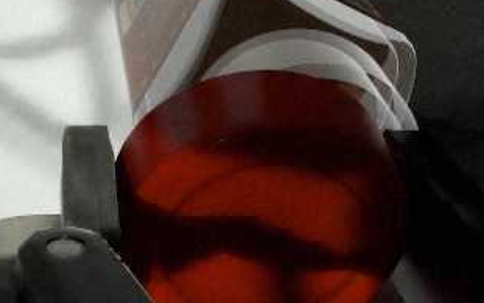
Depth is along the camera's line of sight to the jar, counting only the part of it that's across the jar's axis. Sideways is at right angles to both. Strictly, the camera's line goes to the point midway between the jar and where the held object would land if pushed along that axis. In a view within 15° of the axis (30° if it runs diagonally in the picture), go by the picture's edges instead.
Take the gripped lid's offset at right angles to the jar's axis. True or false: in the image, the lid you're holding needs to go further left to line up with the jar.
False
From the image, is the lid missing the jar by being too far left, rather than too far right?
Yes
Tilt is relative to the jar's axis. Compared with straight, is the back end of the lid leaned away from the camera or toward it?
Away from the camera
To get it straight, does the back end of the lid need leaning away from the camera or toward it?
Toward the camera
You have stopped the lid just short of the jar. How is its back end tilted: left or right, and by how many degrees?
Left, 4°
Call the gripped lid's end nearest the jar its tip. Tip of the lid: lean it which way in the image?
Left
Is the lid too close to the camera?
Yes.
